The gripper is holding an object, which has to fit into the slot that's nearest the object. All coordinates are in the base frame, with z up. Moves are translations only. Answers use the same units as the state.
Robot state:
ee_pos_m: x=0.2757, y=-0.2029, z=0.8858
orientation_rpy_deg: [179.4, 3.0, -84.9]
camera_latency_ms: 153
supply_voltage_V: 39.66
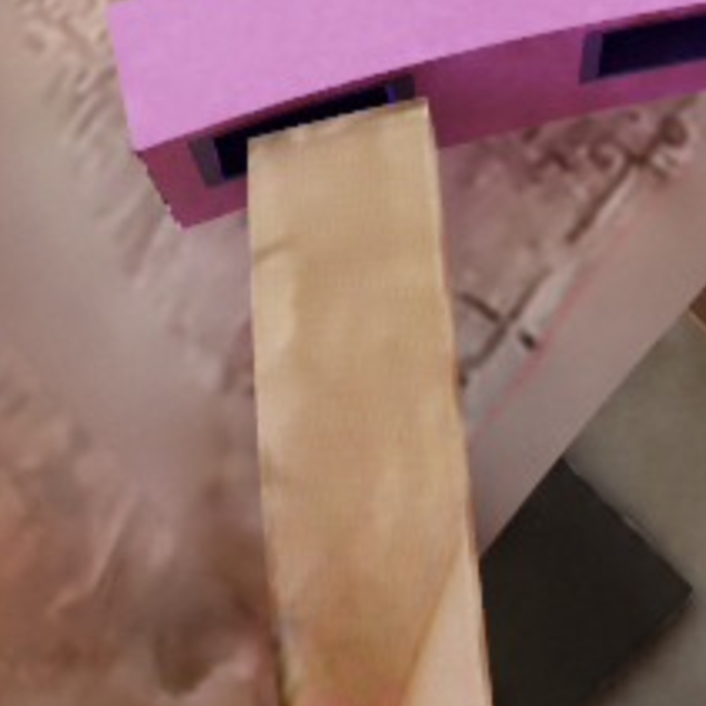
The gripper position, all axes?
x=0.2757, y=-0.2029, z=0.8858

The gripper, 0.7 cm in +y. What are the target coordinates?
x=0.2757, y=-0.1959, z=0.8858
